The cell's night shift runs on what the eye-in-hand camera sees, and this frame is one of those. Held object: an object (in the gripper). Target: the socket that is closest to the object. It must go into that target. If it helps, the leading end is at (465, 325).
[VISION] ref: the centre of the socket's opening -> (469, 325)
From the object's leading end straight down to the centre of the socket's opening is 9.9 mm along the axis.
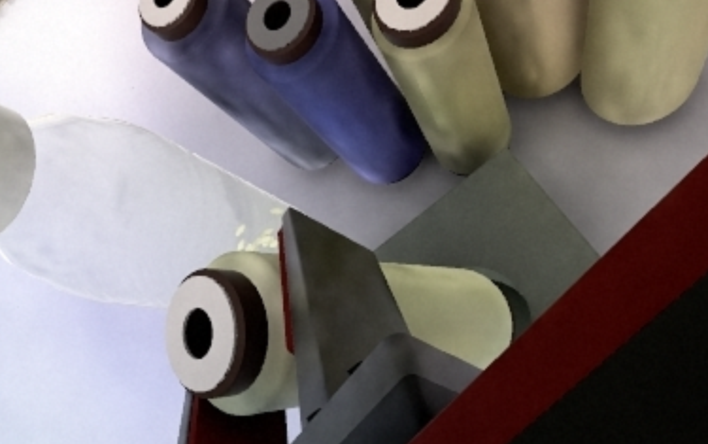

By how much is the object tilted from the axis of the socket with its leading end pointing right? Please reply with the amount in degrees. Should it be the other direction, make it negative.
17

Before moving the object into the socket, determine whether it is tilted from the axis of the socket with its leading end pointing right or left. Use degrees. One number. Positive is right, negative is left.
17

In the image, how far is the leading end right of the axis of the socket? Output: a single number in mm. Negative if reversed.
0.4

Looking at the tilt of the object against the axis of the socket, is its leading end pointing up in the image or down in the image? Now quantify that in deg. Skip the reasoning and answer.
4 degrees up

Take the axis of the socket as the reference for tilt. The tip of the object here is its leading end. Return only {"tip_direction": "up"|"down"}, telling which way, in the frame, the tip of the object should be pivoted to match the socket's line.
{"tip_direction": "down"}

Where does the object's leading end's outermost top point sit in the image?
(462, 274)

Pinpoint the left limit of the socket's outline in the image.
(411, 327)

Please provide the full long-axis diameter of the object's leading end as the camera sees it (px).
103

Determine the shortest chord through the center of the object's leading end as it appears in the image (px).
93

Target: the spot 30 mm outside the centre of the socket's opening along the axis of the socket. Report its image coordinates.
(454, 320)

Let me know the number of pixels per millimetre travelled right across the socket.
2.5

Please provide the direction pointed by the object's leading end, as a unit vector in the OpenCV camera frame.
[0.63, 0.03, 0.77]

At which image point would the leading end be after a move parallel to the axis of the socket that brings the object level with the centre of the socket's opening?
(470, 326)
